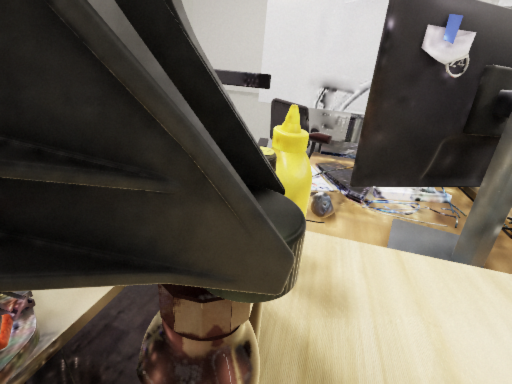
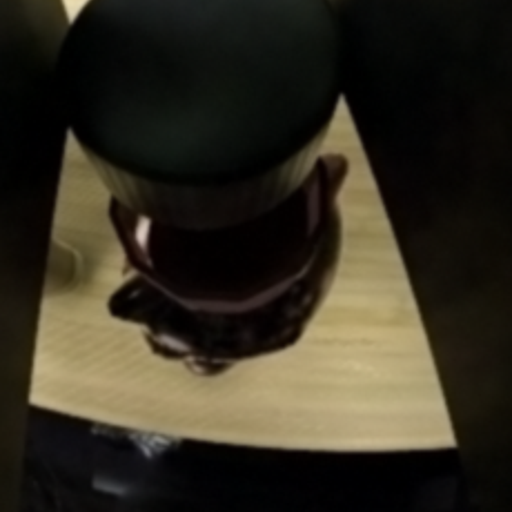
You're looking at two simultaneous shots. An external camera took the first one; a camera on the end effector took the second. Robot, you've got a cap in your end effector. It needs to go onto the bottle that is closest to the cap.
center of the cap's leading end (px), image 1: (246, 258)
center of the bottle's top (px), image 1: (209, 263)
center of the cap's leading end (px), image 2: (205, 109)
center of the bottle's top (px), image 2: (218, 192)
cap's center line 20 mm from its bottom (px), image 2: (195, 40)
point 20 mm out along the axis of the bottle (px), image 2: (210, 140)
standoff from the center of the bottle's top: 3.2 mm
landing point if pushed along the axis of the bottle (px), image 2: (206, 118)
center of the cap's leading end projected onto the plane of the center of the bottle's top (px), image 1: (245, 266)

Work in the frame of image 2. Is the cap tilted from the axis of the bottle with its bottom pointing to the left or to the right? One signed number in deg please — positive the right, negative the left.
0

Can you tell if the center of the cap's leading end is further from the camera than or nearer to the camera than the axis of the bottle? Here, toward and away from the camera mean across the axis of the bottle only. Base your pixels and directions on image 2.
further

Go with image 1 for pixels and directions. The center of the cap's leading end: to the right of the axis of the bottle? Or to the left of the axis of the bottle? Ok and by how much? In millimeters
right, 12.7 mm
